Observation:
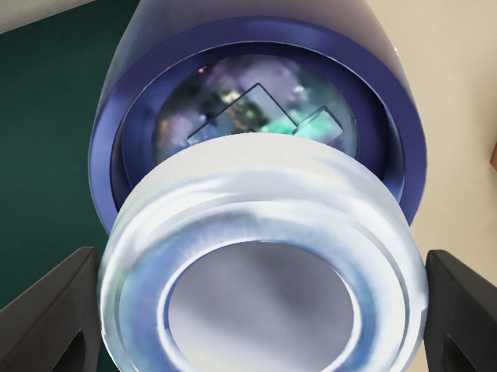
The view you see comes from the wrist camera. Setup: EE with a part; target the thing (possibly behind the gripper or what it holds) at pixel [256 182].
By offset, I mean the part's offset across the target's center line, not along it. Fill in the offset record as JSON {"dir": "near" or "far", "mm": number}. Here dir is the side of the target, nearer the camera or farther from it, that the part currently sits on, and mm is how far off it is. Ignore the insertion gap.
{"dir": "far", "mm": 10.8}
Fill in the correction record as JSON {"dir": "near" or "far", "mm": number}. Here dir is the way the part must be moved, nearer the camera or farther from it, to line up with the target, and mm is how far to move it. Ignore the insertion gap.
{"dir": "near", "mm": 10.8}
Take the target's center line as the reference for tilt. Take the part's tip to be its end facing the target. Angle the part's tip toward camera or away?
toward
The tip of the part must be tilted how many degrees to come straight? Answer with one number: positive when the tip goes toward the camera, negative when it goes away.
+2°
